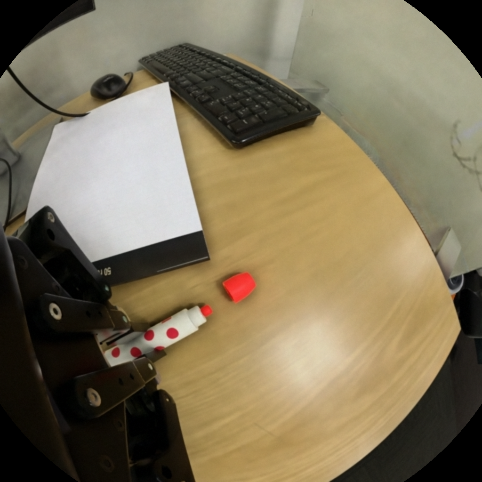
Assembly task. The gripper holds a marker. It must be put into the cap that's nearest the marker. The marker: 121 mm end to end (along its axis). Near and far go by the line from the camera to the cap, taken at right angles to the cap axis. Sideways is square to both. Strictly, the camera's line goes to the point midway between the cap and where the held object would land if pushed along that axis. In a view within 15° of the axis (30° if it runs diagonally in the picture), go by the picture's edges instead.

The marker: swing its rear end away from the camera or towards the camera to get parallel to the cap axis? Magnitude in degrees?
0°

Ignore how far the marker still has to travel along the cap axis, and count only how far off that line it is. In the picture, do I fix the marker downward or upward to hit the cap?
Fix it upward in the picture.
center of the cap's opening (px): [229, 293]
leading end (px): [210, 308]
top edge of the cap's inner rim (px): [224, 284]
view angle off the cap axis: 85°
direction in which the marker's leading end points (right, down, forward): [0.84, -0.48, 0.27]
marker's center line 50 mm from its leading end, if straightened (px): [150, 341]
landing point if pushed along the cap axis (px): [231, 295]
